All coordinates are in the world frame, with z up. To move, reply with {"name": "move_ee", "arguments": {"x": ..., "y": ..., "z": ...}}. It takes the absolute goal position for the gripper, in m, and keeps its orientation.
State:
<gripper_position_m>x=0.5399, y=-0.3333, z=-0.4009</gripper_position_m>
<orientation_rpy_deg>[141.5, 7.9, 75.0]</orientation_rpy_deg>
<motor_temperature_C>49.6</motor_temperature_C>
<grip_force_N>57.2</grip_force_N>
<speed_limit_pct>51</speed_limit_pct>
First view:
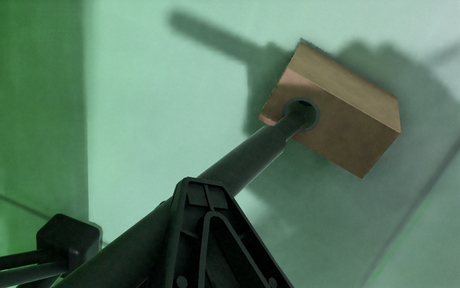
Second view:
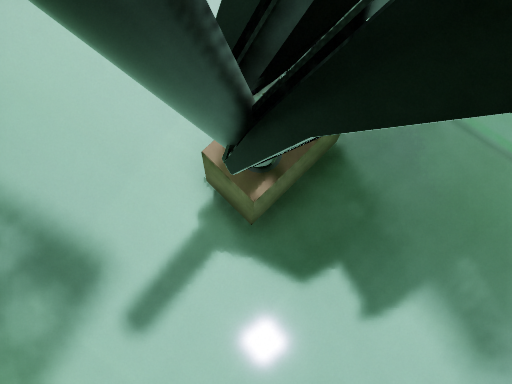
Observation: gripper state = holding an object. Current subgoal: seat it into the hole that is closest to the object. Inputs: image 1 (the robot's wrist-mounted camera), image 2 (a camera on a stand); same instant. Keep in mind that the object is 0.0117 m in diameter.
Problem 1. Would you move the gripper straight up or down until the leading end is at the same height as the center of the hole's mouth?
{"name": "move_ee", "arguments": {"x": 0.5399, "y": -0.3333, "z": -0.4021}}
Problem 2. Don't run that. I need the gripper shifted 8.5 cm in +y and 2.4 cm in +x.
{"name": "move_ee", "arguments": {"x": 0.5639, "y": -0.2483, "z": -0.4009}}
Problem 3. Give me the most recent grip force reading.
57.2 N
